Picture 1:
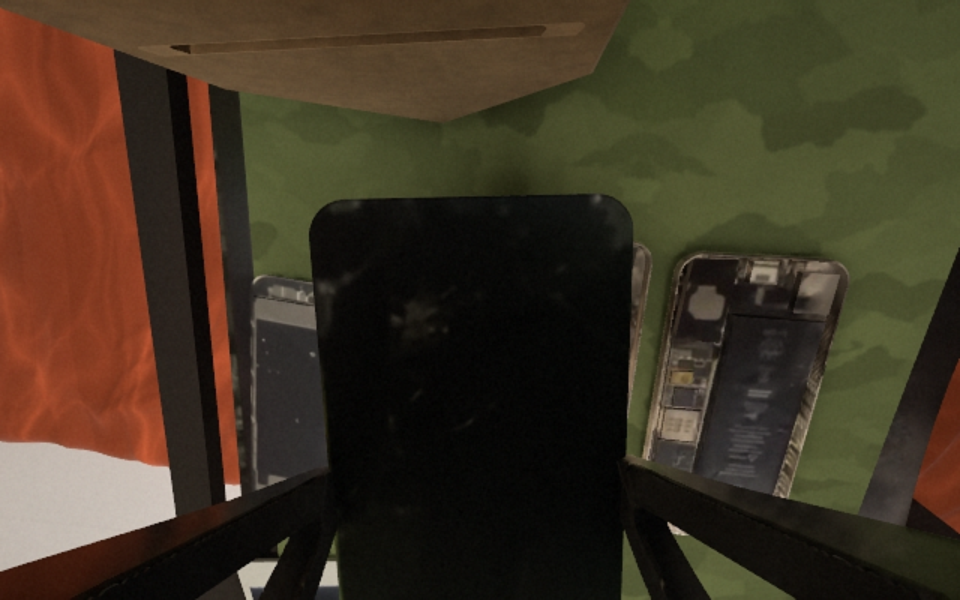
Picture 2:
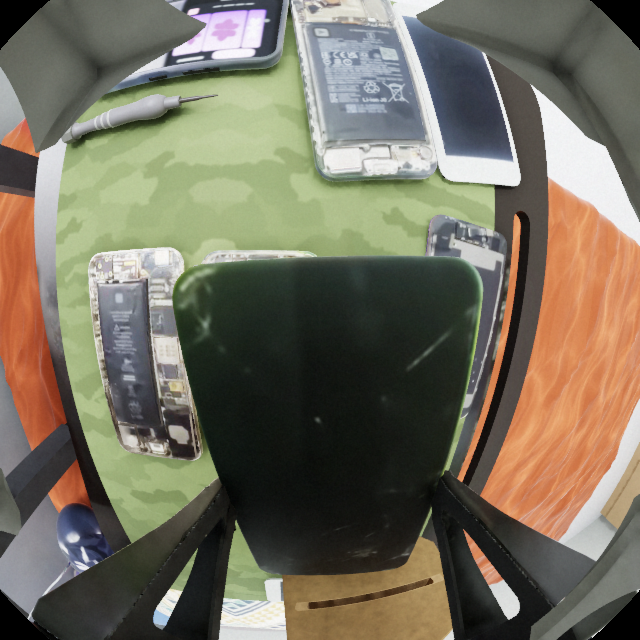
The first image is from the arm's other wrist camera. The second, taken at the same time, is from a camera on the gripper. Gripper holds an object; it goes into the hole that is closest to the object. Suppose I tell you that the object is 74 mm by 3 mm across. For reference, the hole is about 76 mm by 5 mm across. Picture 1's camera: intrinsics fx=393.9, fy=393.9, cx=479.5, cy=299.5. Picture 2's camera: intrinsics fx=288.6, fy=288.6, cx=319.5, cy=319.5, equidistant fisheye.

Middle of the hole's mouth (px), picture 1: (351, 41)
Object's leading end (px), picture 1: (470, 196)
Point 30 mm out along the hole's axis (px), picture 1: (363, 198)
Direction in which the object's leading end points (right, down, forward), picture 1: [-0.02, -0.99, -0.15]
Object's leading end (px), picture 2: (333, 573)
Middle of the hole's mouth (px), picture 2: (373, 596)
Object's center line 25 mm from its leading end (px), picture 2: (333, 555)
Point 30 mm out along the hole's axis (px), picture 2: (379, 575)
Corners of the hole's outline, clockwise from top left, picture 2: (307, 602), (431, 576), (434, 582), (308, 609)
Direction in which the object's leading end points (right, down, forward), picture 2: [0.03, 0.95, 0.31]
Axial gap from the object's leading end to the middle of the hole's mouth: 3.0 cm
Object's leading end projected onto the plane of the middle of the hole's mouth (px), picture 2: (332, 593)
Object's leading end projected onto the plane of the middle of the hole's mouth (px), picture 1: (469, 48)
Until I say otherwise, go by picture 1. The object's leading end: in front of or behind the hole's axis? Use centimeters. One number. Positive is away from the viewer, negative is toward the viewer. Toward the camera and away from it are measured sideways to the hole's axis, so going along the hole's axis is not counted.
0.1
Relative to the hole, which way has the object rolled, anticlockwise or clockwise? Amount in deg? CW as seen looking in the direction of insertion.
7 degrees clockwise
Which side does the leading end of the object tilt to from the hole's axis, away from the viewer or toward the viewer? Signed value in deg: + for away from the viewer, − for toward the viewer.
6
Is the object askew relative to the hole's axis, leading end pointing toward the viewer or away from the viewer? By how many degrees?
6 degrees away
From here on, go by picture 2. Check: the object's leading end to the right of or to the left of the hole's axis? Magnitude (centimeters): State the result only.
2.4 cm left
